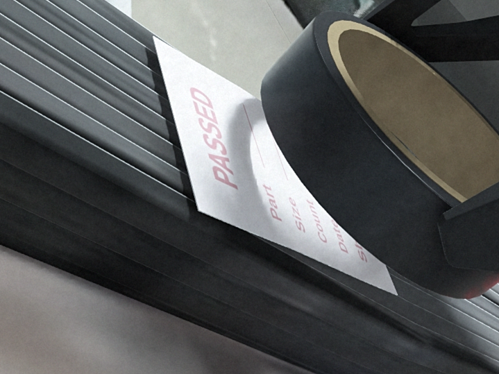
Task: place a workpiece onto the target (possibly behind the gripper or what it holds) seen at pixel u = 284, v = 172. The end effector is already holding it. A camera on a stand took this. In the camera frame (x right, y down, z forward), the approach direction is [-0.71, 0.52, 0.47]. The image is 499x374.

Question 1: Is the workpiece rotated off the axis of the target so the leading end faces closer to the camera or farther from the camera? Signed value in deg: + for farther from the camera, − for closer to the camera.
+4.4
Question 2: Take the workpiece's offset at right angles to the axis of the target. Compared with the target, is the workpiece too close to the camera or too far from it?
Too far
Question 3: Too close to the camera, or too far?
Too far.
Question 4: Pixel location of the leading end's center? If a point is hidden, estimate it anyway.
[377, 173]
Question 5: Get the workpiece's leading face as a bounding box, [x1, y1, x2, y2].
[259, 66, 490, 299]
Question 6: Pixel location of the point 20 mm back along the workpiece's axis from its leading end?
[429, 125]
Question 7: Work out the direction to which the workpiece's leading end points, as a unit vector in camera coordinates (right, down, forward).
[-0.57, 0.65, 0.51]
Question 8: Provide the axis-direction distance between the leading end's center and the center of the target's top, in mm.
18.7 mm
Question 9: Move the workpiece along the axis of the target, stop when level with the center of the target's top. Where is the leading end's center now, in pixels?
[324, 206]
